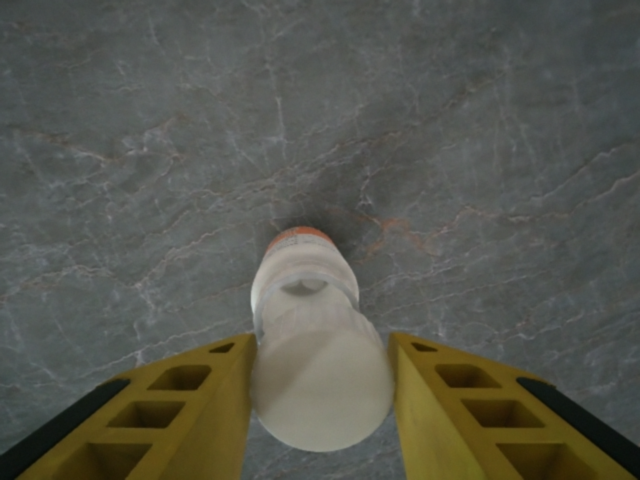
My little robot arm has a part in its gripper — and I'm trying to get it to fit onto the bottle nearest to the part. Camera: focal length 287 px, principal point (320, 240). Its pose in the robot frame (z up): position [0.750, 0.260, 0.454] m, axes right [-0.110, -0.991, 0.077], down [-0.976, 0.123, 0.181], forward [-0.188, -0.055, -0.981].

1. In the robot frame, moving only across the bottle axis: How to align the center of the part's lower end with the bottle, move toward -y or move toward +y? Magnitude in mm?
3 mm +y
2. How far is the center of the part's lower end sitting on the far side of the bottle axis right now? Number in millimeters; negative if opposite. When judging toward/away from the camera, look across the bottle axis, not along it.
12
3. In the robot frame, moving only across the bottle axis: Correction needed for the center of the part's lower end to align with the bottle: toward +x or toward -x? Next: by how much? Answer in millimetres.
12 mm +x
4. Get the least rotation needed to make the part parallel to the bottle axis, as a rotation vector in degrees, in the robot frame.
[3, 0, 0]
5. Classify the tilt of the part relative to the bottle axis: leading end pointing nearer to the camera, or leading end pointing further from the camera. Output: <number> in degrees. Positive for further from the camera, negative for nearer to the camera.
-0.2
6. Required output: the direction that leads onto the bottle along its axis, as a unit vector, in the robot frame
[0.00, 0.00, -1.00]
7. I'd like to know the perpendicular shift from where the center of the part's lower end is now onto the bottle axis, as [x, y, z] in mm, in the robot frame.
[12.1, 2.7, 0.0]
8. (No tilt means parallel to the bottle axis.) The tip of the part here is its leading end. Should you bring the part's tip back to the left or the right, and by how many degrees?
The left, 3.0°
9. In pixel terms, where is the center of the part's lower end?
(321, 360)
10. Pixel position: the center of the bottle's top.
(308, 323)
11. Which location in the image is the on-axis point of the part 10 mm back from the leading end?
(322, 380)
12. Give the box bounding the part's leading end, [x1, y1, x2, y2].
[257, 300, 383, 414]
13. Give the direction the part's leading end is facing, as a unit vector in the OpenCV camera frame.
[-0.02, -0.19, 0.98]
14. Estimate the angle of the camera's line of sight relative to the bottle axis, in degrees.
26.8
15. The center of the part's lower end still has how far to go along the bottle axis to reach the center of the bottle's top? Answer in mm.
3 mm
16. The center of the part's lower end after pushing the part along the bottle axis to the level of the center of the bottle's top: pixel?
(320, 355)
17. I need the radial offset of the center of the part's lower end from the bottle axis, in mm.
12
